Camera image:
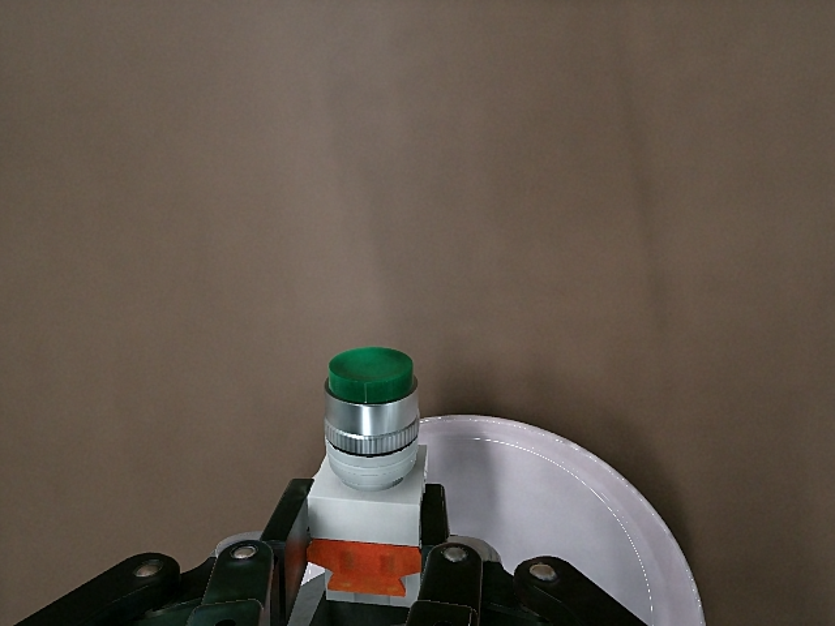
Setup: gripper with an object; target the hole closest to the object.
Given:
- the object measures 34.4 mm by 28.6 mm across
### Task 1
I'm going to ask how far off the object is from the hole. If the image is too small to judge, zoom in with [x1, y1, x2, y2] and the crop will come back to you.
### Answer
[150, 196, 580, 626]
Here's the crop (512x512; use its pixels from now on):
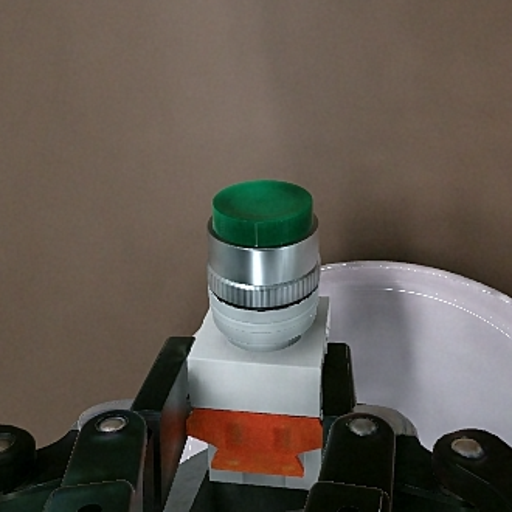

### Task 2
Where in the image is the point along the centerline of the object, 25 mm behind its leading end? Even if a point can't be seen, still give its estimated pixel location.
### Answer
(266, 397)

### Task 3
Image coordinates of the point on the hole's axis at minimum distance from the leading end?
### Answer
(247, 449)

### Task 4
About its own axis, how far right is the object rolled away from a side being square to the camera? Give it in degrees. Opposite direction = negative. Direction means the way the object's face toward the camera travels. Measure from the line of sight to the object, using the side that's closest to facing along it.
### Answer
-10.6

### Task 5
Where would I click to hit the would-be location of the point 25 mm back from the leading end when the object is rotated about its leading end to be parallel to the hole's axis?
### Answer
(252, 380)

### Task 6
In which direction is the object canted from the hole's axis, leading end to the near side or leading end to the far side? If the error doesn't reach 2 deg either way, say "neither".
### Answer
Far side

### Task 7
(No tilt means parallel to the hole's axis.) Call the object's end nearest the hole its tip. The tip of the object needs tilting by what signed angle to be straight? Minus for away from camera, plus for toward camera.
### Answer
+21.1°

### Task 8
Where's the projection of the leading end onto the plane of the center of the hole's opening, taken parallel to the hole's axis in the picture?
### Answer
(274, 509)

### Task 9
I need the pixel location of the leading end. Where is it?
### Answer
(267, 470)

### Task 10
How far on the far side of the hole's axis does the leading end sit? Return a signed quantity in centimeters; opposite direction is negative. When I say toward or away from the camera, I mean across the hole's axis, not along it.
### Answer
-1.46

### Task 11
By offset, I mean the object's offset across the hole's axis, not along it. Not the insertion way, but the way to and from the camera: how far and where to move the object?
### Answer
14.6 mm farther from the camera

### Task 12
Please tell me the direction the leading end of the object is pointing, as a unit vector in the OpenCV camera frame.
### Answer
[-0.01, 0.94, 0.33]

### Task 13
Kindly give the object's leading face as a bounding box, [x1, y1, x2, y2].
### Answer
[209, 450, 323, 491]

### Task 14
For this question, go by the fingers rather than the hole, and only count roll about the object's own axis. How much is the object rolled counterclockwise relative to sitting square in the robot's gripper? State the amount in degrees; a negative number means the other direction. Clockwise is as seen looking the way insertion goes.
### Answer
-5.6

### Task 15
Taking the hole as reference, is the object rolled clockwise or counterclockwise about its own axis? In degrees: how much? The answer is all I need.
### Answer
3.2 deg clockwise

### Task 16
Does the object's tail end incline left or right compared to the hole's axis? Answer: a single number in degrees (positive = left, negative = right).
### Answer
-6.3

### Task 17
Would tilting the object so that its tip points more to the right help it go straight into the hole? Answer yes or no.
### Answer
yes

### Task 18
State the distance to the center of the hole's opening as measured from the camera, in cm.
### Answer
20.7 cm

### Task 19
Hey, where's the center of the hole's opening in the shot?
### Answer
(254, 485)
